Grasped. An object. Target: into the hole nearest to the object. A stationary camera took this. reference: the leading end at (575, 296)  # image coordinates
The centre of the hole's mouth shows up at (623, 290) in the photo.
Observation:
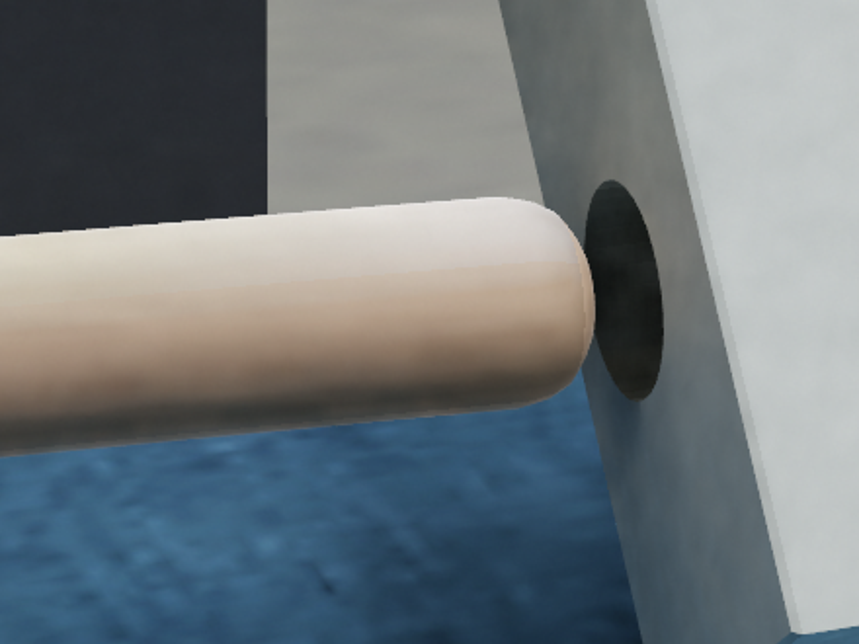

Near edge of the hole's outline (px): (660, 285)
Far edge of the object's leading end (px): (547, 300)
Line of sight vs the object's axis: 71°
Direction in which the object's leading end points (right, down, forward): [0.93, -0.08, 0.35]
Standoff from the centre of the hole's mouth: 0.4 cm
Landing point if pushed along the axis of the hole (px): (623, 290)
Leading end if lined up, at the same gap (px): (575, 297)
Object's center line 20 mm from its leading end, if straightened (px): (301, 335)
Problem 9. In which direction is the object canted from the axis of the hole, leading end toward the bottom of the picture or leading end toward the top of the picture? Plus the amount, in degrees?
3° down
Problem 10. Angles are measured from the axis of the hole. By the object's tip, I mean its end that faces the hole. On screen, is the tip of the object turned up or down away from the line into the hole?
down
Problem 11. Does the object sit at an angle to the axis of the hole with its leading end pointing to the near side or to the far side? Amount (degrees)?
1° to the far side
